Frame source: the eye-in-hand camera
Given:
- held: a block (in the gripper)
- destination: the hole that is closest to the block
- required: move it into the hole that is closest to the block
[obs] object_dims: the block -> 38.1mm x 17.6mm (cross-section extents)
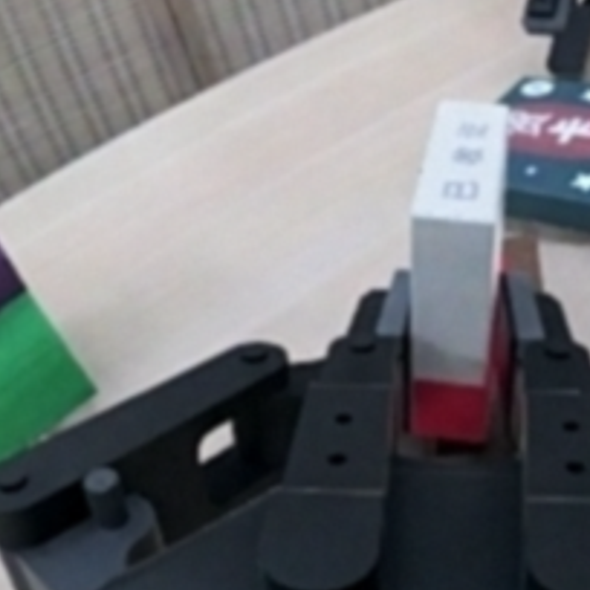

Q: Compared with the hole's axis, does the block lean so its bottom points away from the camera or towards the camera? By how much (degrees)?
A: 10° away
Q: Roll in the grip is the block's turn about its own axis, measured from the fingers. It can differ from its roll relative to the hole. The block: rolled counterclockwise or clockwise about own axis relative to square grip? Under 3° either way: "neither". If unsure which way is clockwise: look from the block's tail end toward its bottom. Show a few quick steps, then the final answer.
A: Across its bottom, its midline runs from x=420, y=365 to x=493, y=374
Square in the fingers, that would run from x=420, y=368 to x=493, y=371
So it's rolled about 6° clockwise
=> clockwise
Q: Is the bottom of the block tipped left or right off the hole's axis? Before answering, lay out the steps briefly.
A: Bottom at x=456, y=370
50 mm back along its center line: x=462, y=218
If it were straight, that would be at x=411, y=200
The difference has a component of 43.8 px right
At about 5.22 px/mm, that's 43.8 / 5.22 = 8.4 mm
Its tail end leans asin(8.4 / 50) = 10° that way, so its bottom points left
=> left
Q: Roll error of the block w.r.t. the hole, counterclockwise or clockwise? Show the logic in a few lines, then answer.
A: Across its bottom, its midline runs from x=420, y=365 to x=493, y=374
Matched to the hole, that would run from x=420, y=369 to x=493, y=370
So it's rolled about 7° clockwise
=> clockwise
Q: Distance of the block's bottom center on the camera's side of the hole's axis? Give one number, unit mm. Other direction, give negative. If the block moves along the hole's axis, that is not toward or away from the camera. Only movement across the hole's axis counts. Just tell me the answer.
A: -0.6
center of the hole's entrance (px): x=465, y=389
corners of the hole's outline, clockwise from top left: x=431, y=336, x=502, y=328, x=506, y=450, x=422, y=458
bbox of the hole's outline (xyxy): [422, 328, 506, 458]
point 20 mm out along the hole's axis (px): x=451, y=333
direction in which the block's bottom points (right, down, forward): [0.01, 0.74, 0.67]
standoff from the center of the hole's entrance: 6.9 mm
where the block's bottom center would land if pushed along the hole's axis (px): x=461, y=388
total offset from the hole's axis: 1.1 mm
